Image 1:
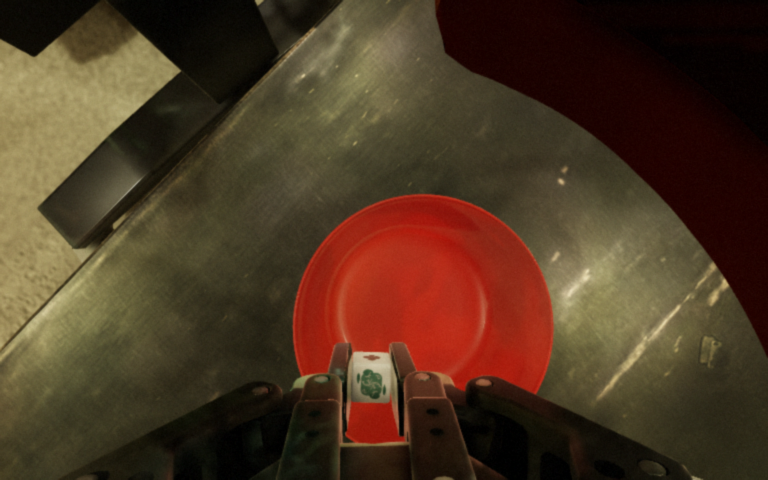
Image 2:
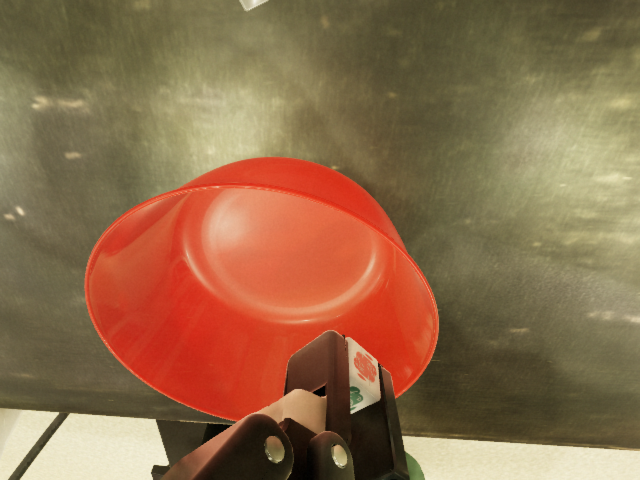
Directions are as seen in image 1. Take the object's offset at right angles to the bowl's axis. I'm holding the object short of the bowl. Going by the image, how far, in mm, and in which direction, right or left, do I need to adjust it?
24.2 mm, right

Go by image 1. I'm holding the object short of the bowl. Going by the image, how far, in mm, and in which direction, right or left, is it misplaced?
24.2 mm, left

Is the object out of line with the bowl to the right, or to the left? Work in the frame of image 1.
left

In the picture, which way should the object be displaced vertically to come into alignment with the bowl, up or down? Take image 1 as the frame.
Up

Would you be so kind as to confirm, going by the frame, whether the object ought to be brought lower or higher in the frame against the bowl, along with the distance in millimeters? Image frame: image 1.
Higher, 17.8 mm

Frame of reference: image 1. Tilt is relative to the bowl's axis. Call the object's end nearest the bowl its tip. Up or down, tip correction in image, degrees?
Down 4°

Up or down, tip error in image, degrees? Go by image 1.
Up 4°

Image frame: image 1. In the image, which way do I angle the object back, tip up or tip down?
Tip down
